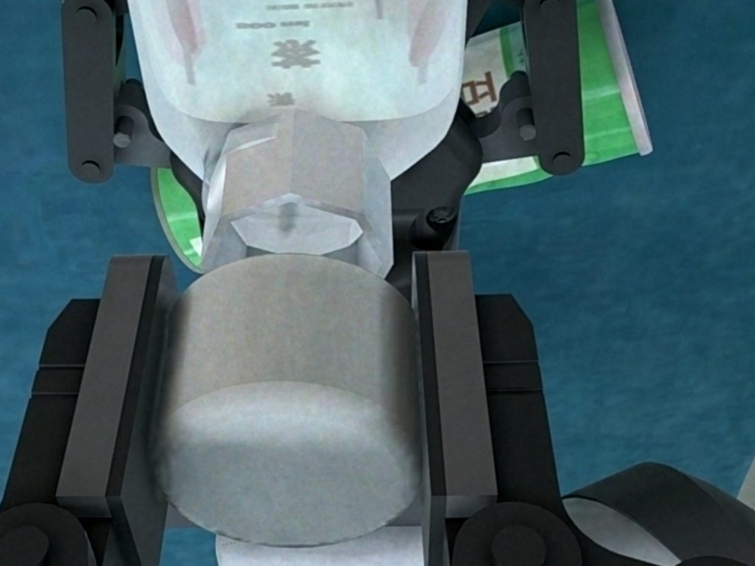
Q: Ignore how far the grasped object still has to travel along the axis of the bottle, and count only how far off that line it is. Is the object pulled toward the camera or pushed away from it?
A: pulled
